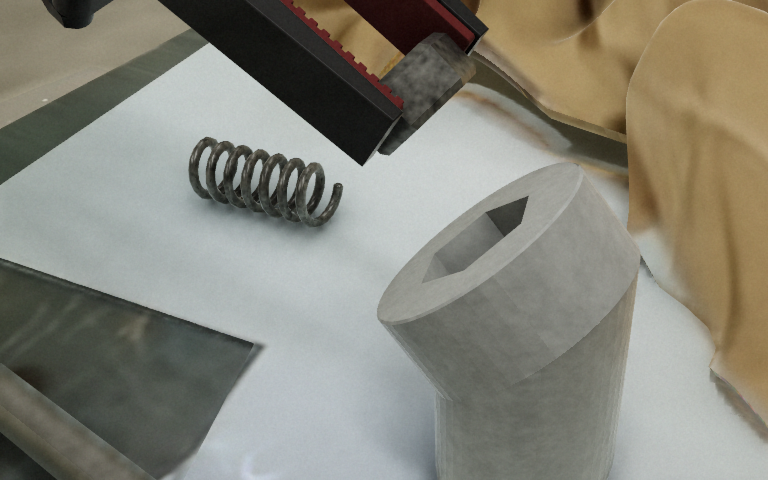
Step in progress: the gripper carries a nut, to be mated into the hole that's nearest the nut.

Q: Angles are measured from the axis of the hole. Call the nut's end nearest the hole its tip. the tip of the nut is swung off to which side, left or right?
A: right

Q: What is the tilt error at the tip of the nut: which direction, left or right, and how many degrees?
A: Right, 6°

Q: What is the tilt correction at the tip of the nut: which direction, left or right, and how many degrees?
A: Left, 6°

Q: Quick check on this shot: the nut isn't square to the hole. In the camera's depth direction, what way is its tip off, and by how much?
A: Toward the camera, 7°

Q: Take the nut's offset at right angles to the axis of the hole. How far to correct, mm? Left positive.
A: 10.9 mm

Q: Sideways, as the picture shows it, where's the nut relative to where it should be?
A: Too far right

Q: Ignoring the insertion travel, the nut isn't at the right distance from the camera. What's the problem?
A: It's too far from the camera.

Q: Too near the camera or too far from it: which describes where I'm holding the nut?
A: Too far from it.

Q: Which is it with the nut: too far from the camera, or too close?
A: Too far from the camera, 16.3 mm.
